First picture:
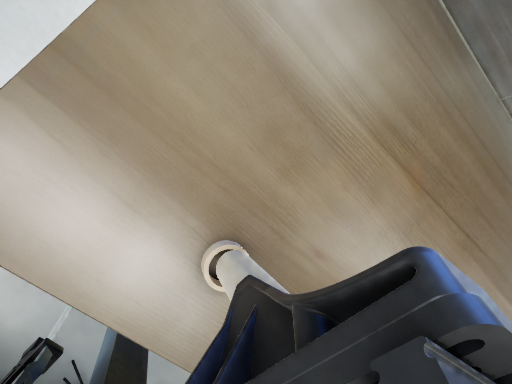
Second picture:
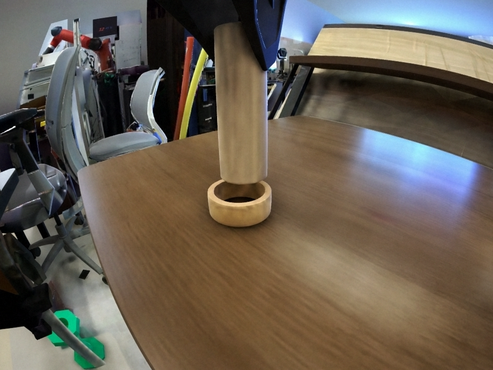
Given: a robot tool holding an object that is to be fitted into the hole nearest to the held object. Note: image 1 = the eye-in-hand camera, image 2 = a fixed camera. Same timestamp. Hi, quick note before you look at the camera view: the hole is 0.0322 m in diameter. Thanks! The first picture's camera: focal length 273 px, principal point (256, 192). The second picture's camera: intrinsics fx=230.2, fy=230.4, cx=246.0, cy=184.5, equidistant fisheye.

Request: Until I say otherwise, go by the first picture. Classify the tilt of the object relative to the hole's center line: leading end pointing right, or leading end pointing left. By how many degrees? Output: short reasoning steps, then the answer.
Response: Leading end at (233, 267)
20 mm back along its center line: (240, 275)
If it were straight, that would be at (240, 277)
The difference has a component of 0.4 px left
At about 1.32 px/mm, that's 0.4 / 1.32 = 0.3 mm
Its tail end leans asin(0.3 / 20) = 1° that way, so its leading end points right
Answer: Right, 1°
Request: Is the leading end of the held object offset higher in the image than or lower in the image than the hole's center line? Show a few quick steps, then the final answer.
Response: Leading end at (233, 267), hole at (228, 268)
Gap along the axis ≈ 8.4 mm
Pushed straight in, it lands at (231, 264)
Its miss has a component of 3.8 px up in the image
Scale that way ≈ 1.16 px/mm
Offset = 3.8 / 1.16 = 3.3 mm
Answer: Higher
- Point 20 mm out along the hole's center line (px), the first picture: (234, 277)
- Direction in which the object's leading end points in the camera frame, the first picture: [-0.31, -0.04, 0.95]
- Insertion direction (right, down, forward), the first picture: [-0.32, -0.09, 0.94]
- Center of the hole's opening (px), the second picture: (239, 189)
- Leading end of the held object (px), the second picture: (243, 175)
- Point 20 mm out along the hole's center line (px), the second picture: (238, 159)
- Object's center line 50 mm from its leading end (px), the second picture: (241, 94)
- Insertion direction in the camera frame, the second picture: [0.02, 0.89, 0.45]
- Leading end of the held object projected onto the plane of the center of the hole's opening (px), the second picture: (244, 187)
